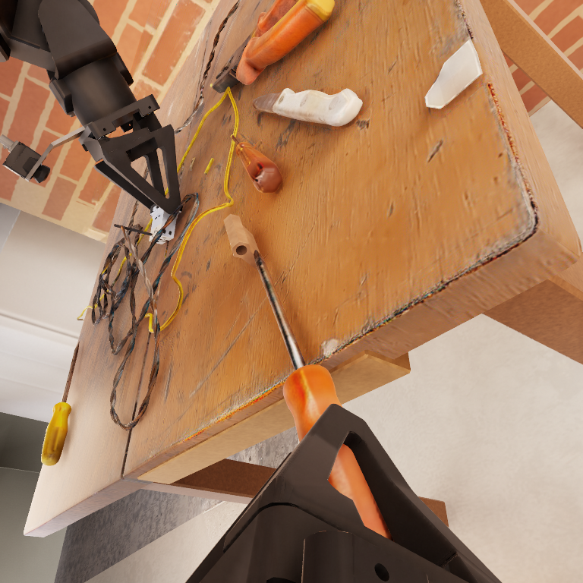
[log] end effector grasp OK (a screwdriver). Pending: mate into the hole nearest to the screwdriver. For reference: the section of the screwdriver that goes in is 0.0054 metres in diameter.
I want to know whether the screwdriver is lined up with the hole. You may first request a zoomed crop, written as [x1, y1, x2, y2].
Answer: [200, 210, 300, 310]
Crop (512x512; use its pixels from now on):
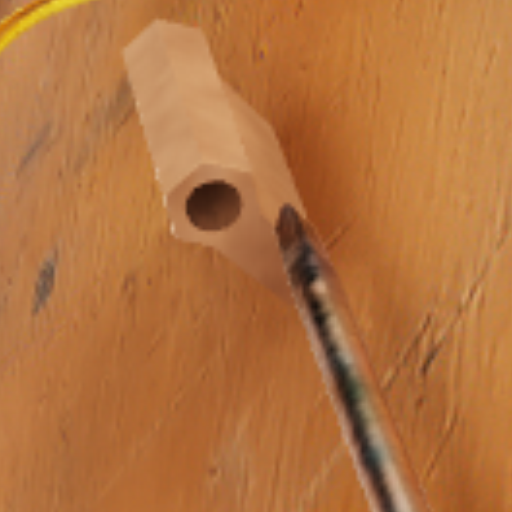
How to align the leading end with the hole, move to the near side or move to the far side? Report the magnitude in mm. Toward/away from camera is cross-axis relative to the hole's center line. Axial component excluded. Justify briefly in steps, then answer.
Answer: Leading end at (286, 206), hole at (213, 206)
Gap along the axis ≈ 0.5 mm
Pushed straight in, it lands at (285, 204)
Its miss has a component of 21.6 px to the far side
Scale that way ≈ 7.65 px/mm
Offset = 21.6 / 7.65 = 2.8 mm
Answer: near side, 2.8 mm
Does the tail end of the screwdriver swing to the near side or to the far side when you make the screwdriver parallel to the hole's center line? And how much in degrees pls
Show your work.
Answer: Leading end at (286, 206)
50 mm back along its center line: (384, 464)
If it were straight, that would be at (379, 459)
The difference has a component of 6.8 px to the far side
At about 8.16 px/mm, that's 6.8 / 8.16 = 0.8 mm
Its tail end leans asin(0.8 / 50) = 1° that way, so its leading end points to the near side
Answer: near side, 1 degree
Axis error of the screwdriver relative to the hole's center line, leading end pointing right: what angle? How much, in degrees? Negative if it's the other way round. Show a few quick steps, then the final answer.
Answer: Leading end at (286, 206)
50 mm back along its center line: (384, 464)
If it were straight, that would be at (379, 459)
The difference has a component of 3.6 px right
At about 10.24 px/mm, that's 3.6 / 10.24 = 0.4 mm
Its tail end leans asin(0.4 / 50) = 0° that way
Answer: 0
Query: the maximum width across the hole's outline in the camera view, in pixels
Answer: 58 px
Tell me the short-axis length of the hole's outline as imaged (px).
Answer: 50 px
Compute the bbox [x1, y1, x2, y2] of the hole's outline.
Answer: [185, 180, 242, 231]
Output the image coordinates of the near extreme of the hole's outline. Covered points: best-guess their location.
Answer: (205, 182)
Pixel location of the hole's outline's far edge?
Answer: (222, 229)
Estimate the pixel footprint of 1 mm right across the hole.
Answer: 8.9
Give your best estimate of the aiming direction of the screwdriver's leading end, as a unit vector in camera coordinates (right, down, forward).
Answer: [-0.25, -0.57, 0.78]
